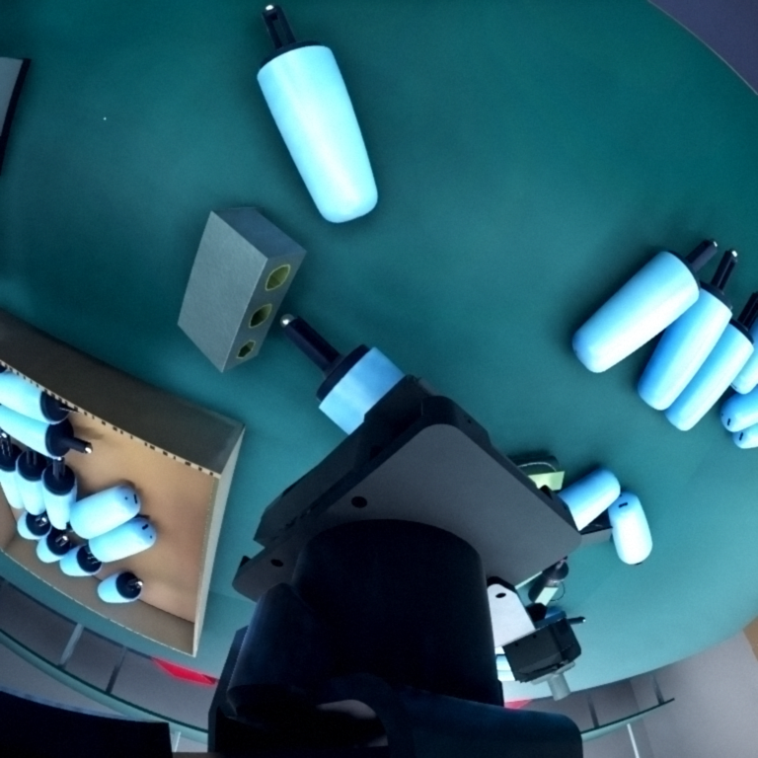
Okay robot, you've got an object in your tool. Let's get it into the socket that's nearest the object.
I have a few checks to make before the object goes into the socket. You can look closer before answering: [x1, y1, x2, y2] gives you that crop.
[230, 240, 350, 360]
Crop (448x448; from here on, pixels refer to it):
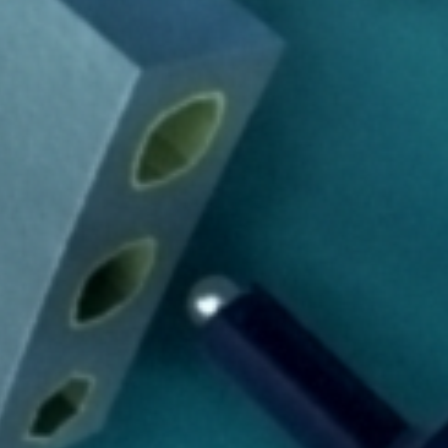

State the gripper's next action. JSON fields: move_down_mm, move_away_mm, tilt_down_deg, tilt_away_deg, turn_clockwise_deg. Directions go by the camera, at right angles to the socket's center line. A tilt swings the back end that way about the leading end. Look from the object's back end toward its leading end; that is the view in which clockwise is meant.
{"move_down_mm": 7.3, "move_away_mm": -2.4, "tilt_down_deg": -1, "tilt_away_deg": -6, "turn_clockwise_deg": 0}

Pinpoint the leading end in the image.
(196, 285)

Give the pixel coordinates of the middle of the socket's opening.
(113, 283)

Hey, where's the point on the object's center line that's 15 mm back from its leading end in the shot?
(274, 359)

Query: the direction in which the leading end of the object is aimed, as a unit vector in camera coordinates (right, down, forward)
[-0.73, -0.68, 0.00]

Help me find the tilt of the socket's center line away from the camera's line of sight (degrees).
65

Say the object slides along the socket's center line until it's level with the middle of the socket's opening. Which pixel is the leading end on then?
(155, 248)
